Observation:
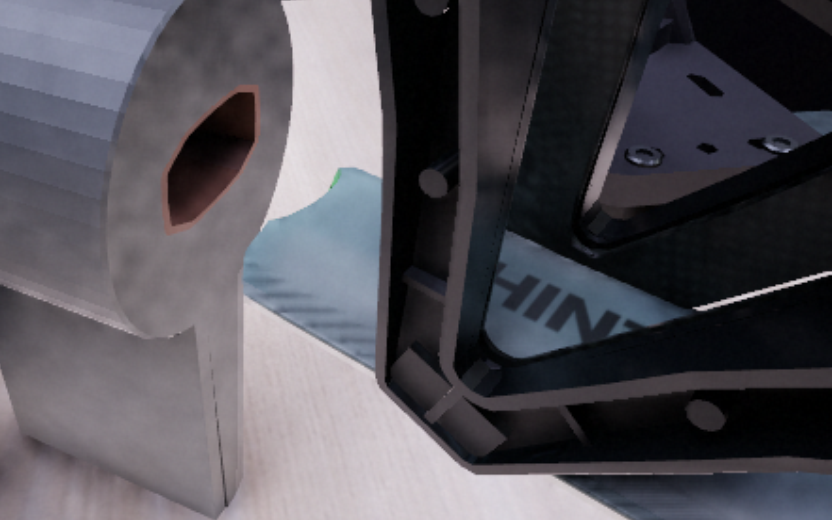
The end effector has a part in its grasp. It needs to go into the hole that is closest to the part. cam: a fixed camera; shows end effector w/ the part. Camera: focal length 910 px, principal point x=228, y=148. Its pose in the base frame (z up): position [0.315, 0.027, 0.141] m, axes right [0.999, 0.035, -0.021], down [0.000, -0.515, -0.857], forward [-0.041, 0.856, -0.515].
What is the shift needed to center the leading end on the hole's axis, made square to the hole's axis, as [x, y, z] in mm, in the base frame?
[5.9, 12.0, -1.5]

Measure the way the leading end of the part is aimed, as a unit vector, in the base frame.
[-0.79, 0.62, 0.04]

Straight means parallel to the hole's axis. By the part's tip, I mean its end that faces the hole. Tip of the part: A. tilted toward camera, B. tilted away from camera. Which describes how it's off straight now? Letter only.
B

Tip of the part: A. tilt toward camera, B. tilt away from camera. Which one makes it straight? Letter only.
A

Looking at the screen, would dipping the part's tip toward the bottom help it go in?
Yes

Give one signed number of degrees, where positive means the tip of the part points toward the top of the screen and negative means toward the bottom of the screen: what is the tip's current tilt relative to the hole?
9

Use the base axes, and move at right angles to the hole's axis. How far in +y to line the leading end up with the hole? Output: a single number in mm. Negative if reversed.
12.0

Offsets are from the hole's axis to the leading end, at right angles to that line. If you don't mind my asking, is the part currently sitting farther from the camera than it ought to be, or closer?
closer

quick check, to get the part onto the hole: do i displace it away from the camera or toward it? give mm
away from the camera, 11.6 mm

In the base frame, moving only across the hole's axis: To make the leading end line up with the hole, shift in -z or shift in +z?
-z

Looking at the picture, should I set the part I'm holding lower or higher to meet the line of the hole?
higher

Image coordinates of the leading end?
x=302, y=231

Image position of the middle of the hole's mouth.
x=215, y=155

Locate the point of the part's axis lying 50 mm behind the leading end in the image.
x=723, y=439

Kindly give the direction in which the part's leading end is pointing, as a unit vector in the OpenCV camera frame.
[-0.76, -0.35, 0.54]

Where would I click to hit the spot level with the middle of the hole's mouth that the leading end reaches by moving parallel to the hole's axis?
x=166, y=192
